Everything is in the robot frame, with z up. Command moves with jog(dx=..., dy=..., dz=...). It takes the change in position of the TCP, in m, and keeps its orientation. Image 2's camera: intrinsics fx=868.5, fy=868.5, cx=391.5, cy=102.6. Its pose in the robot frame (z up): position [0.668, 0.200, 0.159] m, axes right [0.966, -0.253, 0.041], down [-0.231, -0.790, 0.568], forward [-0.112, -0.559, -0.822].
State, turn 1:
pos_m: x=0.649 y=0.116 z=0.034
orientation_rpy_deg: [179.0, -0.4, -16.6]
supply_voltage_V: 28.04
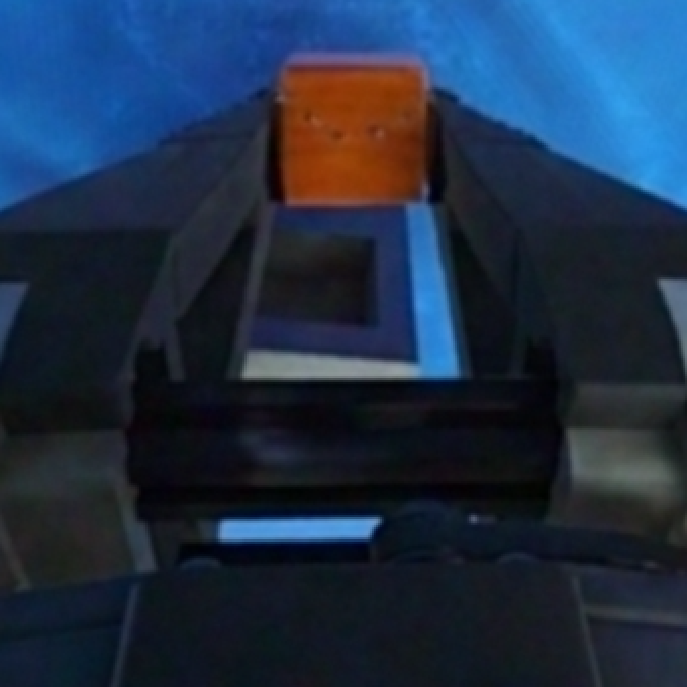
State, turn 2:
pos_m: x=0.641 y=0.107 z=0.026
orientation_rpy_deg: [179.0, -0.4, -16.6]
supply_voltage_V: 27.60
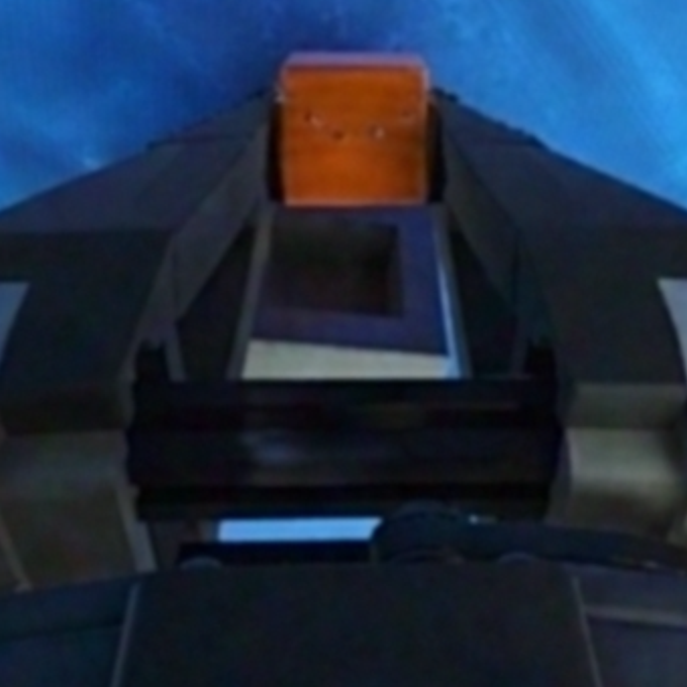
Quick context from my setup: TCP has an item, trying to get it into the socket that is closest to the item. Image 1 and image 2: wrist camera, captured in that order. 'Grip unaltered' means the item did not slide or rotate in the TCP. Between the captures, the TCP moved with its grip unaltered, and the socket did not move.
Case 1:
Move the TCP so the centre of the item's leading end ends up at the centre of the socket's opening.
jog(dx=-0.009, dy=-0.018, dz=0.000)

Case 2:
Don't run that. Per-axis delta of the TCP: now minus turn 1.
x=-0.008 y=-0.009 z=-0.008
